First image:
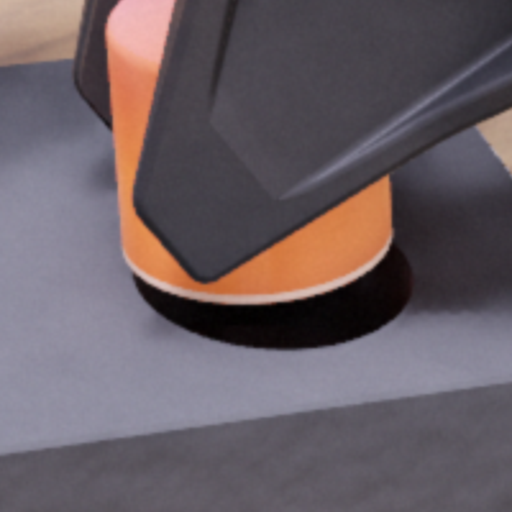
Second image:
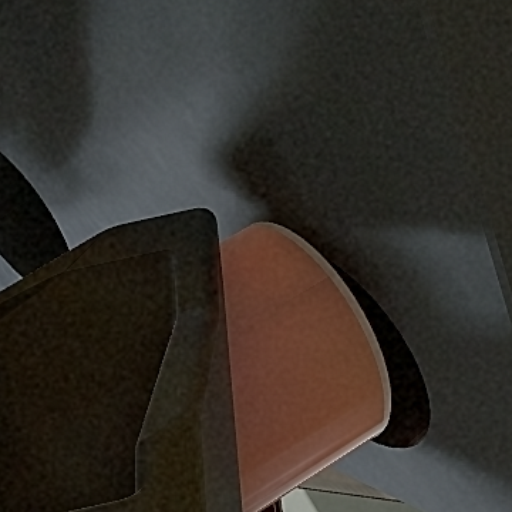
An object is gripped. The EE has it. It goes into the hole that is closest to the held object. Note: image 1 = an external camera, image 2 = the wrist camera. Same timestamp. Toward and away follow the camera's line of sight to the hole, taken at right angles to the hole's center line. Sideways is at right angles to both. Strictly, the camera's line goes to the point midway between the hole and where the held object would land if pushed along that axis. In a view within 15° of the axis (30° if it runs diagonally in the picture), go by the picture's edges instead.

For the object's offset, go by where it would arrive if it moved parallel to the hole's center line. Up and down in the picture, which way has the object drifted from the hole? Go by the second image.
Up
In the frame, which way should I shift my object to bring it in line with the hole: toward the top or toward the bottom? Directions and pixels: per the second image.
bottom
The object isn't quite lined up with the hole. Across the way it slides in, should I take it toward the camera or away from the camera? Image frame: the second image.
away
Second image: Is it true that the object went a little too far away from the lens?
No
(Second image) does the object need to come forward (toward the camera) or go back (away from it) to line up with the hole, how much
back, 1.7 mm
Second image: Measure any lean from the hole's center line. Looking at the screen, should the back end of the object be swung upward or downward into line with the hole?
downward
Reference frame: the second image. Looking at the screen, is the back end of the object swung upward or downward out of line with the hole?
upward
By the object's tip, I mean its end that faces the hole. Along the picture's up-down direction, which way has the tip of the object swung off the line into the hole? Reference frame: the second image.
Downward
